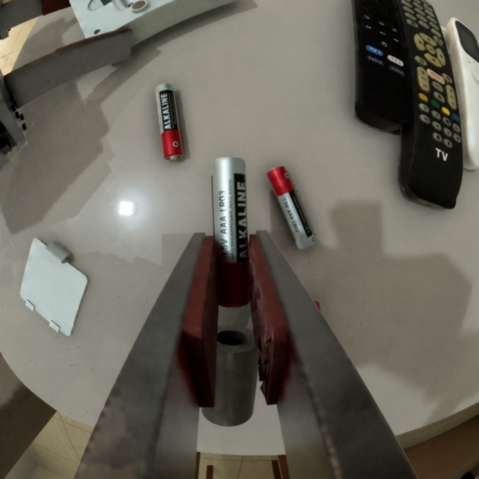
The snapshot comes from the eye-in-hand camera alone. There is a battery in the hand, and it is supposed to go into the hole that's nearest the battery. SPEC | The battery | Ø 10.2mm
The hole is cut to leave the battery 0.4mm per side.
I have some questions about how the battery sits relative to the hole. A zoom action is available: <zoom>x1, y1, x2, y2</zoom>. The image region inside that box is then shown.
<zoom>100, 170, 340, 410</zoom>
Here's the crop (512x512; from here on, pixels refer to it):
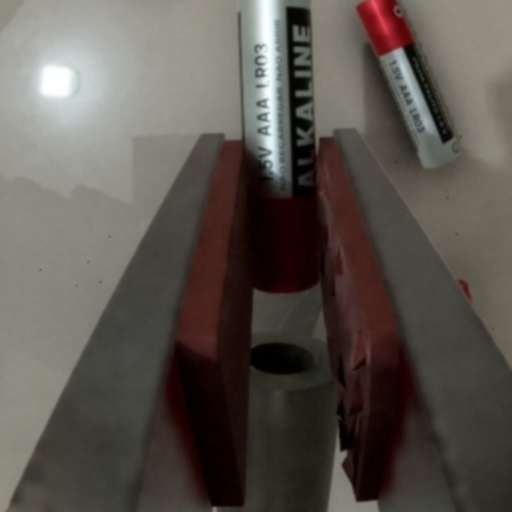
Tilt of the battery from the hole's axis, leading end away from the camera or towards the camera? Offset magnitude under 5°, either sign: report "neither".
neither
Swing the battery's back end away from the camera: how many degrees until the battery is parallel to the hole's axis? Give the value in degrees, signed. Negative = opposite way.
0.7
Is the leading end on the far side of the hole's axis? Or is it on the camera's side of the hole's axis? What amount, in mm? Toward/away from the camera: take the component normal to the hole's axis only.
2.8 mm to the camera's side
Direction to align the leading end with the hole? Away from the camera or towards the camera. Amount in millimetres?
2.8 mm away
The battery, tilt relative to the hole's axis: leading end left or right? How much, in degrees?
5.5° right
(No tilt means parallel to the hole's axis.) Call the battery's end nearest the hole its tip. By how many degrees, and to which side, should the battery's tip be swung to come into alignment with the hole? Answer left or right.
5.5 degrees, left
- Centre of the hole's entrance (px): x=280, y=357
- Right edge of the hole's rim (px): x=315, y=359
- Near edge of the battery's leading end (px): x=284, y=302
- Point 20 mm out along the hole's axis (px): x=287, y=237
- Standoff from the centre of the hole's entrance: 12.8 mm
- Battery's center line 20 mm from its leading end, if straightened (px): x=293, y=152
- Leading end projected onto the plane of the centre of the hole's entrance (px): x=280, y=366
